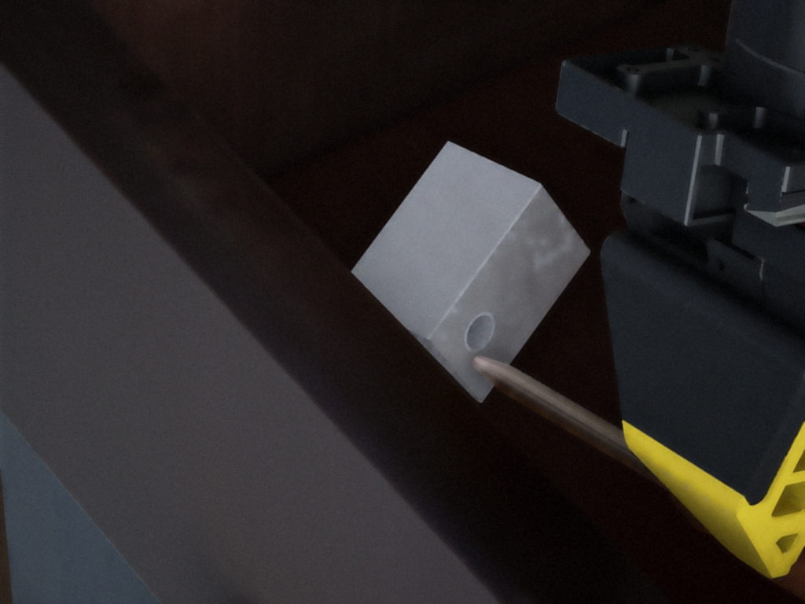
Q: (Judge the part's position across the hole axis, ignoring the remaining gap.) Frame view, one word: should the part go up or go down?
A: up
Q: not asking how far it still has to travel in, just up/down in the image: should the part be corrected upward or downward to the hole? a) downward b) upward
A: b
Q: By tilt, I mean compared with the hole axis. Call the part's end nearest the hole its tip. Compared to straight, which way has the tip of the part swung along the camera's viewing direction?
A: Away from the camera
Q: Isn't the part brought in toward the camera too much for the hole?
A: No
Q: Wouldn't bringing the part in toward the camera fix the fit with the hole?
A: Yes
